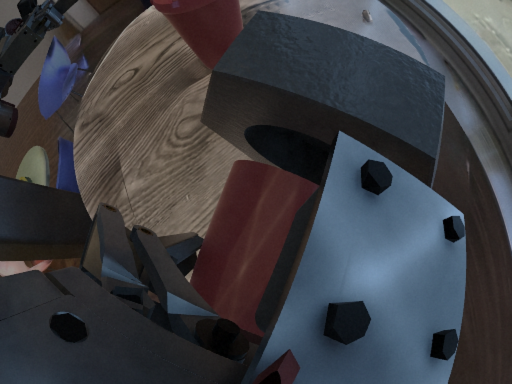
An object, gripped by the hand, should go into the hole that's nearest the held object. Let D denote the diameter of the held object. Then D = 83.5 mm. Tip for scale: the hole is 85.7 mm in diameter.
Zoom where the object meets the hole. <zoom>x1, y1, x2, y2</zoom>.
<zoom>190, 30, 500, 340</zoom>
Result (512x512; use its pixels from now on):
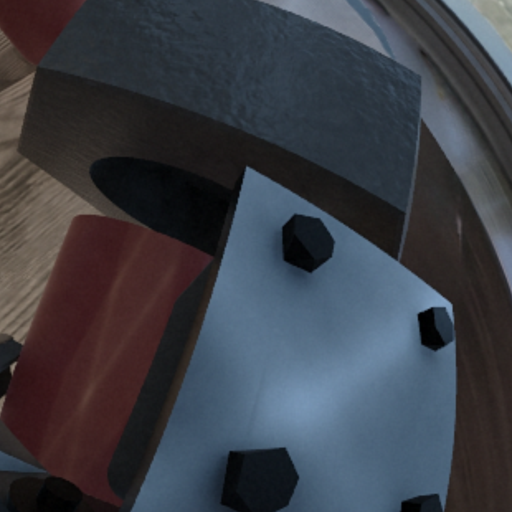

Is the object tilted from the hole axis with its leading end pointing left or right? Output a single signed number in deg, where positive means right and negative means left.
-1

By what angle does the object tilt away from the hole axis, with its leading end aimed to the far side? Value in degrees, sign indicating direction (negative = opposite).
3
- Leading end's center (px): (174, 271)
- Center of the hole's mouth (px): (197, 225)
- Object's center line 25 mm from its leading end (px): (146, 334)
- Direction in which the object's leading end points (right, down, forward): [0.43, -0.89, 0.13]

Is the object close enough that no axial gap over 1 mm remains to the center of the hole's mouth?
No
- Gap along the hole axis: 18 mm
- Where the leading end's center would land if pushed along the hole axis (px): (194, 229)
